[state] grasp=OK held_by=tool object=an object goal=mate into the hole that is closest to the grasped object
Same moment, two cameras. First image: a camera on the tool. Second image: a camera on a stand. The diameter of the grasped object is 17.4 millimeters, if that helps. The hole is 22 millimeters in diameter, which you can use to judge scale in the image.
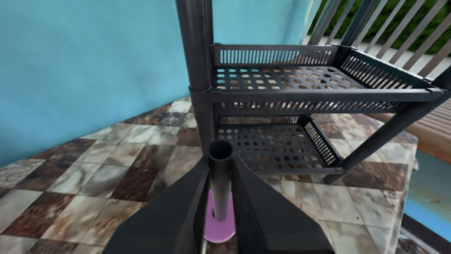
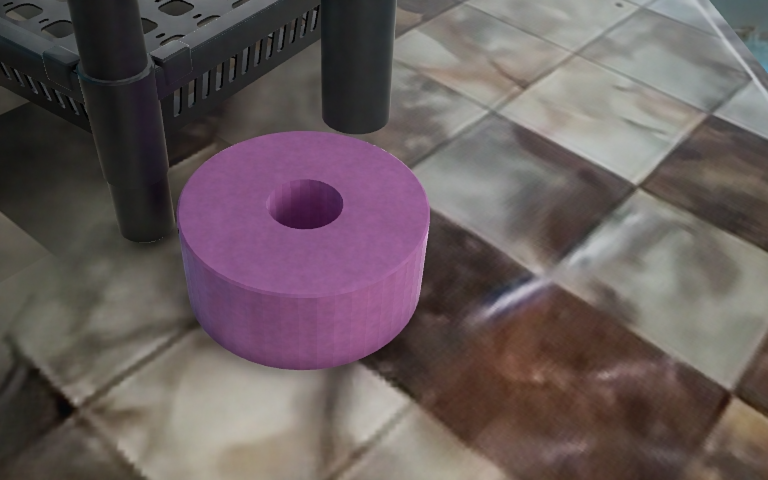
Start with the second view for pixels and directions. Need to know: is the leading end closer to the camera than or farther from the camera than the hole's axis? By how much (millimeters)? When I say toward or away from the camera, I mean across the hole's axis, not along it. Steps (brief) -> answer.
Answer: The second view: leading end at [355, 114], hole at [305, 203]
The first view: leading end at [221, 214], hole at [218, 210]
Let g be the gap along the axis, d the offset away from the second view's camera, and s the offset to the right in the second view
s ≈ 13.3 mm
In the second view it looks 22.8 mm out along the axis: 0.76 g + 0.65 d - 0.03 s = 22.8
In the first view it looks 3.9 mm across the axis (right is positive): 0.86 d + 0.52 s = 3.9
Solving: g = 33.5 mm, d = -3.5 mm
So: closer, 3.5 mm
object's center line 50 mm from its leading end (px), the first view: [221, 201]
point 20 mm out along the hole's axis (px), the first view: [217, 206]
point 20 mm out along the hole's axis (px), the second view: [304, 147]
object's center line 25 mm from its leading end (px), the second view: [358, 25]
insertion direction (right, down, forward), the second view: [-0.06, 0.72, 0.69]
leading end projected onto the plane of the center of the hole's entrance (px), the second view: [351, 212]
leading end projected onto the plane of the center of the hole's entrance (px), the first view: [221, 220]

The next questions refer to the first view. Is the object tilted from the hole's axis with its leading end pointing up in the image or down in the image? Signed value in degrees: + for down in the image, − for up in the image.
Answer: 1
